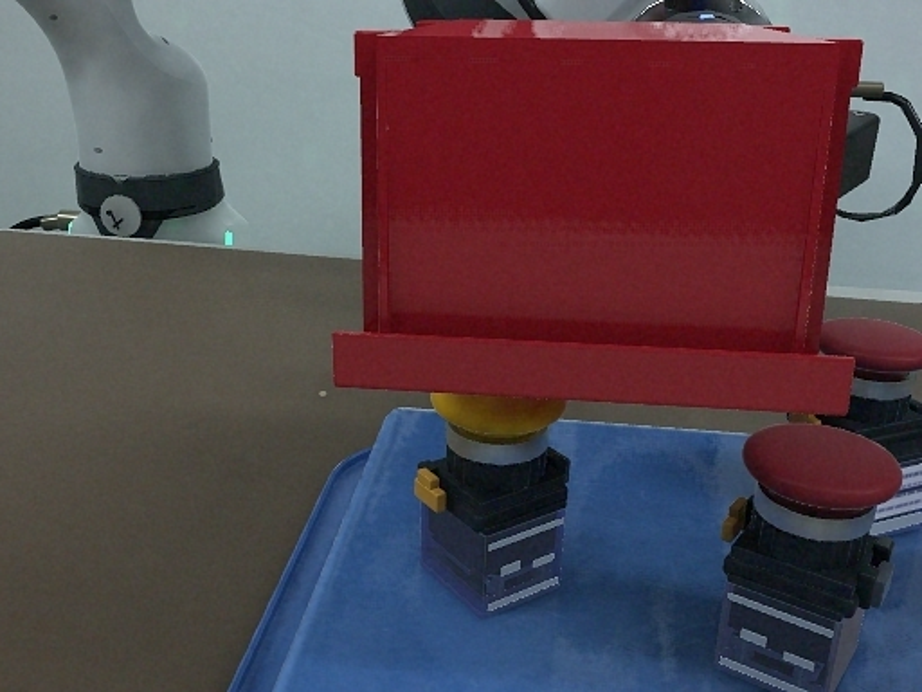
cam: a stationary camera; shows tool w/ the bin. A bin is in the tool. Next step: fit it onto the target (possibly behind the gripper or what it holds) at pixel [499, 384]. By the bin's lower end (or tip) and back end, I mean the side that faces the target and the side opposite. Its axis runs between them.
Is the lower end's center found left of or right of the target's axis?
right
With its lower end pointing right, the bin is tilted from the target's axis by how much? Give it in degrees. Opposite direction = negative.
1
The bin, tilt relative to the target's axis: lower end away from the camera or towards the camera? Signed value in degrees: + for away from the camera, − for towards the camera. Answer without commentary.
-3
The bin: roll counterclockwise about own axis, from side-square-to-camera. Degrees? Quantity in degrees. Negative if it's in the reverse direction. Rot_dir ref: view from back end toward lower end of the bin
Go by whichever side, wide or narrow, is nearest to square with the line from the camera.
0
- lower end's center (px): [585, 307]
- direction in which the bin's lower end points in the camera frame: [-0.01, 0.95, 0.33]
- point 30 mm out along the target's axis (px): [504, 287]
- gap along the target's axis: 24.5 mm
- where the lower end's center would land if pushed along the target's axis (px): [579, 387]
